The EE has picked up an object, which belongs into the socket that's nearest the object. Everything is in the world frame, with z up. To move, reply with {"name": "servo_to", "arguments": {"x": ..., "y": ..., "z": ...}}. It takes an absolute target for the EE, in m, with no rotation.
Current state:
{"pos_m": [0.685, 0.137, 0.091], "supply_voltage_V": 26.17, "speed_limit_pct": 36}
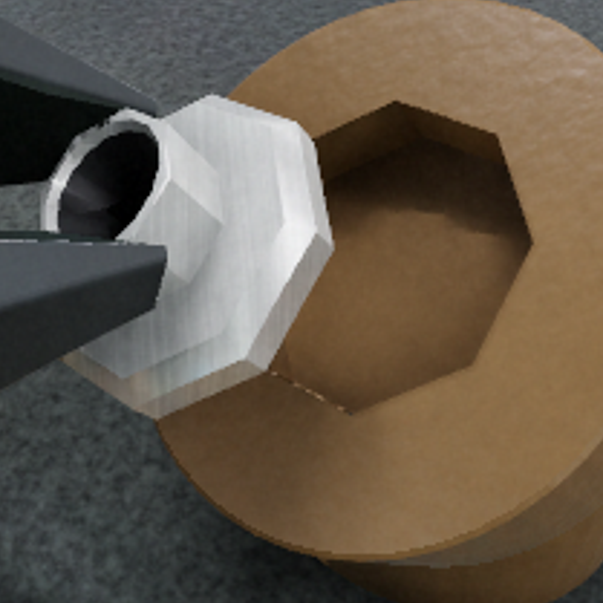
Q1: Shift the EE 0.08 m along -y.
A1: {"name": "servo_to", "arguments": {"x": 0.685, "y": 0.057, "z": 0.091}}
